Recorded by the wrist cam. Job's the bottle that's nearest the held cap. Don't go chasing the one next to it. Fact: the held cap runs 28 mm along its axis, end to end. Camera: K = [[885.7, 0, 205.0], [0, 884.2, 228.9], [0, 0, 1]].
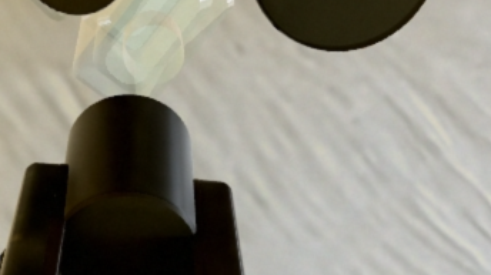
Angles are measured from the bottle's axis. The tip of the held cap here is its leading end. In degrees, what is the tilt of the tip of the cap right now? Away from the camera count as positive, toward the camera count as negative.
-7.1°

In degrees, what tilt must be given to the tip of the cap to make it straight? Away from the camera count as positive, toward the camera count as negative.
+7.1°

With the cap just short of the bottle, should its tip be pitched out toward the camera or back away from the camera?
Back away from the camera

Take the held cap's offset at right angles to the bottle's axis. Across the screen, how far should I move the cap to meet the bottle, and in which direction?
5 mm to the right

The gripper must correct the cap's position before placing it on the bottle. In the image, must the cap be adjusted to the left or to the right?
To the right

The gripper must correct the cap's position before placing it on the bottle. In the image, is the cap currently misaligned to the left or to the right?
To the left
